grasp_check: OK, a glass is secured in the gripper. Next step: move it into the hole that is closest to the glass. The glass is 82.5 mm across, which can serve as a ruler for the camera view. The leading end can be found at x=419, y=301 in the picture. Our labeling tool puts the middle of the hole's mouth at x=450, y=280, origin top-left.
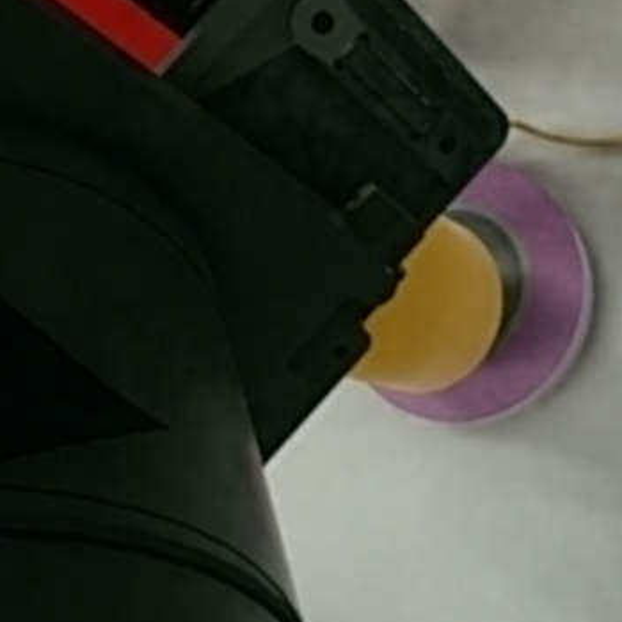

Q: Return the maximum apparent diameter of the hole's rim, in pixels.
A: 148 px
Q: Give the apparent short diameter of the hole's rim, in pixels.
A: 136 px
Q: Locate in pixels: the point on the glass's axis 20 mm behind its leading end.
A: x=402, y=294
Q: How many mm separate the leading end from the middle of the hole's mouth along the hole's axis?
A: Can't tell exactly at this size: about 38 to 75 mm. A closer look would help.
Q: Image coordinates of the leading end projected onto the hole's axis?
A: x=414, y=260
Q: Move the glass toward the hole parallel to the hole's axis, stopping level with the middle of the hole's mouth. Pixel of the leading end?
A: x=455, y=315
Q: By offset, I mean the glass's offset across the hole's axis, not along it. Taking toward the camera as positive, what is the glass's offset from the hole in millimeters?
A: 11 mm
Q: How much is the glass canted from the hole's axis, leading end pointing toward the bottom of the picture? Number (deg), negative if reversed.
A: 0.1
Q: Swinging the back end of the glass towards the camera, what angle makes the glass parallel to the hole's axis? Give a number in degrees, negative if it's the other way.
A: 0.9
